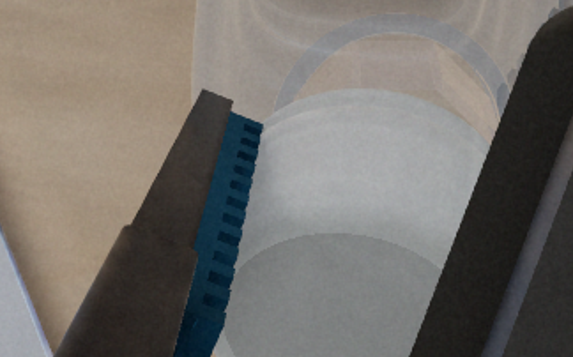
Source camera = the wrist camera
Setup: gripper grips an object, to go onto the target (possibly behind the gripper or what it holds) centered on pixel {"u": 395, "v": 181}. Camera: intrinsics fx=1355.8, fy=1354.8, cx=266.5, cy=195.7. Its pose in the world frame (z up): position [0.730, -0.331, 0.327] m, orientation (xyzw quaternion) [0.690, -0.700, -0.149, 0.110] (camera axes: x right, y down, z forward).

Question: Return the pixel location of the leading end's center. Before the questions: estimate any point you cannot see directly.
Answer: (372, 197)
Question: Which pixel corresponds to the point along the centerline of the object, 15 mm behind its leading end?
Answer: (356, 286)
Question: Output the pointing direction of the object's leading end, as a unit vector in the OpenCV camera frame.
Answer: [0.17, -0.62, 0.76]
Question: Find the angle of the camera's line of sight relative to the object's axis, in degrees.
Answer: 39°
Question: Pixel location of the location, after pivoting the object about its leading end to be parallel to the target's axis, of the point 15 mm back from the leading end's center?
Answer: (375, 249)
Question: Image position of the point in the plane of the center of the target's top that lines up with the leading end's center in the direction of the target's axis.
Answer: (370, 165)
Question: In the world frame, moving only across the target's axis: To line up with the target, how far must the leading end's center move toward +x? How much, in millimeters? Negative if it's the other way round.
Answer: -2.0
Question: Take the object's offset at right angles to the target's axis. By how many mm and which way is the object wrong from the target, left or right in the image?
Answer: 2.8 mm left
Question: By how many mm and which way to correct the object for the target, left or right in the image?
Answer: 2.8 mm right
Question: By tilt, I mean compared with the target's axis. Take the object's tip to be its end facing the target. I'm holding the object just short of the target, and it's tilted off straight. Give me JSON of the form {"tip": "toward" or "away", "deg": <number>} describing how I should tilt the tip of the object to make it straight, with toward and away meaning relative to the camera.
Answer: {"tip": "away", "deg": 17}
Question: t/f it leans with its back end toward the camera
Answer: false
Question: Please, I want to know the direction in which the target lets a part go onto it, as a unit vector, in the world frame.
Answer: [0.00, 0.00, -1.00]
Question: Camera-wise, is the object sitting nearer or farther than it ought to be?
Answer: nearer
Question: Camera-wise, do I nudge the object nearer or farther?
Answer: farther
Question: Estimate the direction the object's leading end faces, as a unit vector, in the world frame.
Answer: [0.30, -0.13, -0.94]
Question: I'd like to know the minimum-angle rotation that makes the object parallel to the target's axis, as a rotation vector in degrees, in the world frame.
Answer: [8, 18, 0]
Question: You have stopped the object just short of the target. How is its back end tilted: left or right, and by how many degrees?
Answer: Left, 9°
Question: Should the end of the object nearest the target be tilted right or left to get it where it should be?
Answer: left
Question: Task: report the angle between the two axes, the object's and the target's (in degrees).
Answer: 19°
